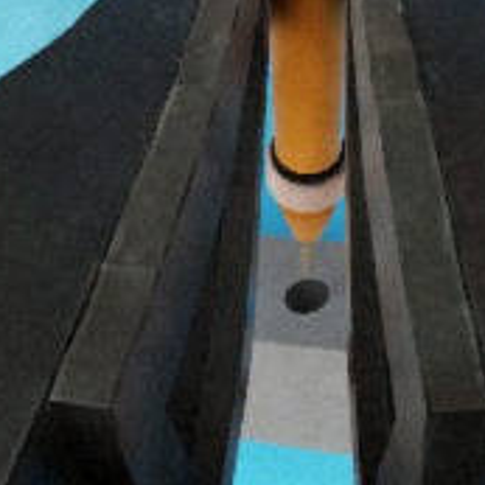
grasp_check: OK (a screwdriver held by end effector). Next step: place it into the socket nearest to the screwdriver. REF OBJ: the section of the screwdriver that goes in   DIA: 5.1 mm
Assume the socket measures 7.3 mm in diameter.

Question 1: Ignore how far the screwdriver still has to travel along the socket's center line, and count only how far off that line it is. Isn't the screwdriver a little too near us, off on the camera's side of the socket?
Yes
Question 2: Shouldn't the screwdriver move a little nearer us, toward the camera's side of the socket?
No
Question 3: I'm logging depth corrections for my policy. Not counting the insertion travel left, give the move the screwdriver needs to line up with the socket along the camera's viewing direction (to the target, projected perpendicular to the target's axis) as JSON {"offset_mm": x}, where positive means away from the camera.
{"offset_mm": 1.1}
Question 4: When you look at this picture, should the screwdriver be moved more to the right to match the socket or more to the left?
left
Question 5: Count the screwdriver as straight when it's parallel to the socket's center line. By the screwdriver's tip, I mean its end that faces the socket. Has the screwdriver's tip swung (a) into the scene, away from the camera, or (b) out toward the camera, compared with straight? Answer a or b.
a
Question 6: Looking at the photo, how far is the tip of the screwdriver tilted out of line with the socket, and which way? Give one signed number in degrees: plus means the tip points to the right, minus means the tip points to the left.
-7.6°
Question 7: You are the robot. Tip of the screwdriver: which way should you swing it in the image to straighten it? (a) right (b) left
a
